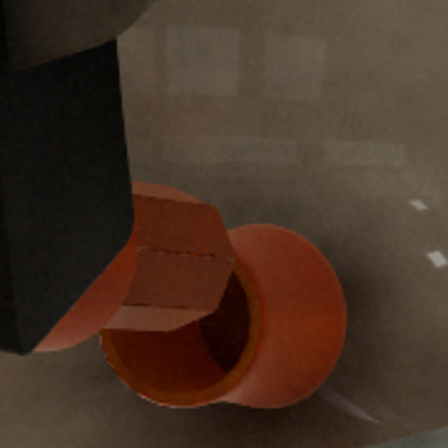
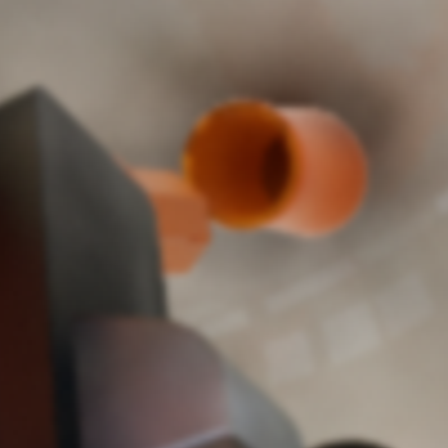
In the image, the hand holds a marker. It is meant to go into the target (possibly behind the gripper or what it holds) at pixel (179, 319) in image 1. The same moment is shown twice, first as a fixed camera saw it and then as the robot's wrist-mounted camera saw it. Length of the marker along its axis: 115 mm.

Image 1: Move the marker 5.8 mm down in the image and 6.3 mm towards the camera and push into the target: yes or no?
No. That move goes the wrong way. Swing the marker's back end 2° down in the image and 4° towards the camera, pivoting on its leading end. Move the marker 5.8 mm down in the image and 6.3 mm away from the camera. Then guide it straight in.
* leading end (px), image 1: (169, 259)
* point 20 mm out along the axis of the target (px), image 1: (106, 322)
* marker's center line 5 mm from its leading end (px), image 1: (147, 256)
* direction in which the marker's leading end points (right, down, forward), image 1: [0.29, -0.02, 0.96]
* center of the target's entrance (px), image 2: (240, 164)
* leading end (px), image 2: (161, 225)
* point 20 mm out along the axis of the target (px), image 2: (178, 158)
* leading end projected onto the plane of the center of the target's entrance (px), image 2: (224, 225)
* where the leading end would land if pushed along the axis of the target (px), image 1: (238, 260)
